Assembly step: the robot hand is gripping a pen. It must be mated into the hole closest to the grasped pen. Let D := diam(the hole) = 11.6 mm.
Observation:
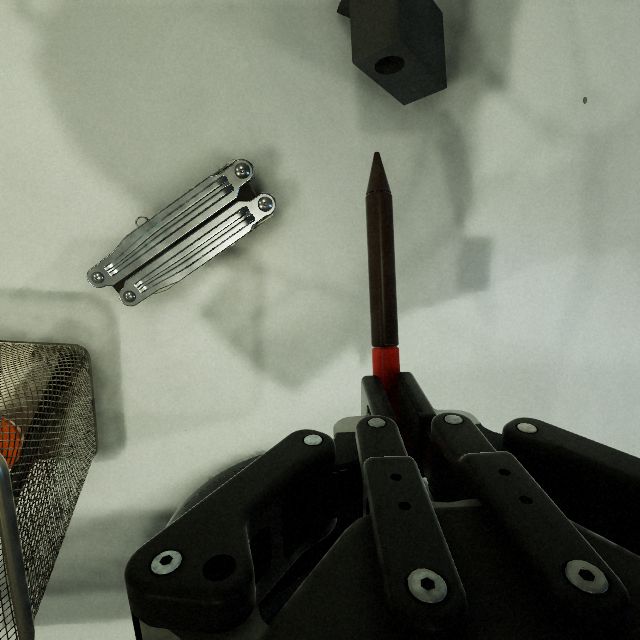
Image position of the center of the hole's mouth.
(389, 65)
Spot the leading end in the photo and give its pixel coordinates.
(376, 152)
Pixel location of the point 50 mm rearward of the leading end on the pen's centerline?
(382, 282)
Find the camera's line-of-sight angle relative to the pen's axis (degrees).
68 degrees
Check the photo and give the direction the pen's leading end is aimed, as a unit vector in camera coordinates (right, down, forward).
[-0.04, -1.00, 0.02]
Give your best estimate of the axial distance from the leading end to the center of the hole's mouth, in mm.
33.9 mm
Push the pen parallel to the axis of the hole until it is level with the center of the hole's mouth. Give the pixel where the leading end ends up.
(372, 66)
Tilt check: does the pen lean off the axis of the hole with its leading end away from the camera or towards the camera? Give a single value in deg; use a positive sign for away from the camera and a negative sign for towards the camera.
-1
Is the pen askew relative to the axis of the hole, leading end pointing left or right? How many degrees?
0 degrees
